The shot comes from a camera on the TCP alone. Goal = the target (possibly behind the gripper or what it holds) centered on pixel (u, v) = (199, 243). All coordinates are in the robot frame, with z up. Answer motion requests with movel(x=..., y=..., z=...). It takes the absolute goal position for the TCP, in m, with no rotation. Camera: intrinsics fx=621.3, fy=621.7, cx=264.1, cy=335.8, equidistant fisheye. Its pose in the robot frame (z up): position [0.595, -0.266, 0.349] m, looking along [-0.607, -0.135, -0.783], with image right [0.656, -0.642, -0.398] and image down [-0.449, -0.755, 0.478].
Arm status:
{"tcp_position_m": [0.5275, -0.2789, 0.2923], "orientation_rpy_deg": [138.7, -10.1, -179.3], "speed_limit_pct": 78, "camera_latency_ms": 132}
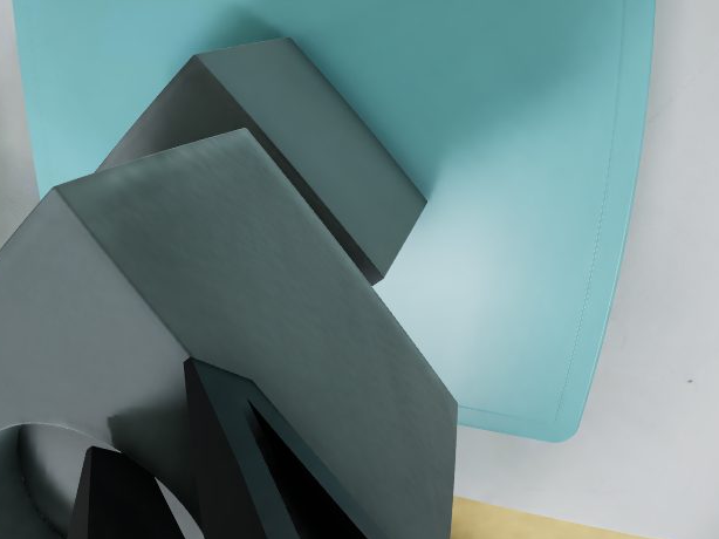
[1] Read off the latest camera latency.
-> 132 ms

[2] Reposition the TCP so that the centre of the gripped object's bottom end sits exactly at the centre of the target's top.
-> movel(x=0.5156, y=-0.2471, z=0.2533)

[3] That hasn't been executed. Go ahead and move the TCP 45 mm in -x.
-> movel(x=0.4825, y=-0.2789, z=0.2923)
